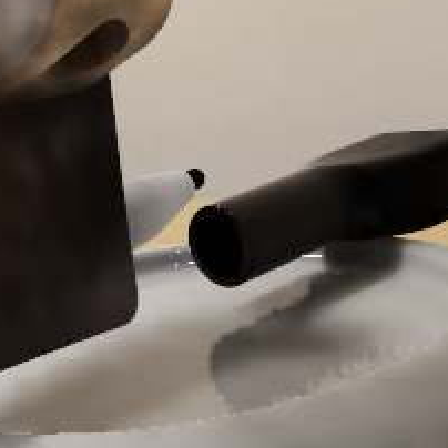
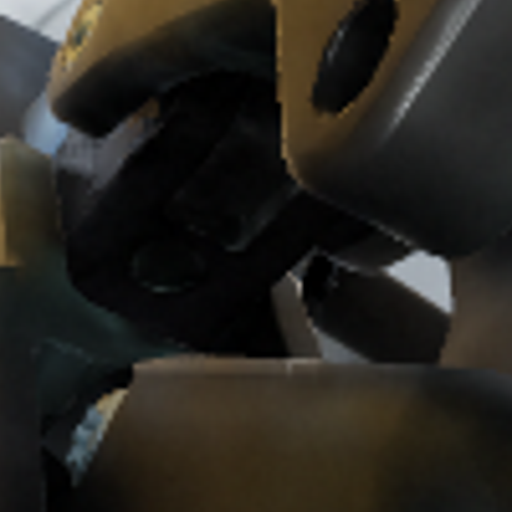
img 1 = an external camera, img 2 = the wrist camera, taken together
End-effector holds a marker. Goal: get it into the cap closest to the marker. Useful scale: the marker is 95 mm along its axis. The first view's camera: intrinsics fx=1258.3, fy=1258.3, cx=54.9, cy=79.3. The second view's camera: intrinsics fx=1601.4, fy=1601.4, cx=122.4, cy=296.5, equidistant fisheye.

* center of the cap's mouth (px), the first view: [218, 247]
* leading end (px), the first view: [204, 173]
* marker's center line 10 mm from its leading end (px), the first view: [149, 203]
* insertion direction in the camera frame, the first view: [0.74, -0.19, 0.64]
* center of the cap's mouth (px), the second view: [315, 278]
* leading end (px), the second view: [324, 316]
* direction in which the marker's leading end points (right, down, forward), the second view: [0.86, 0.48, 0.17]
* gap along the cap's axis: 0.0 mm
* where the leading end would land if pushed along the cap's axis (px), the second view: [324, 316]
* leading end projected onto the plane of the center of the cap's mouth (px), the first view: [204, 173]
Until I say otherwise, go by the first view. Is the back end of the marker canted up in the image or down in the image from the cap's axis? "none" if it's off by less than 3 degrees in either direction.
down
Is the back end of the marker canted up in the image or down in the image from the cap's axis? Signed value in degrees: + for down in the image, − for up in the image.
6
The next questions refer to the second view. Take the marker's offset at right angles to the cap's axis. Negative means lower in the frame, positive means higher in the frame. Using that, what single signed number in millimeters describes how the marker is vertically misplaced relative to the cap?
-3.0 mm
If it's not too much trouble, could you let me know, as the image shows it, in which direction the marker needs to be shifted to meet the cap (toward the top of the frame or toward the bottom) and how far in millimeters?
Toward the top of the frame, 3.0 mm
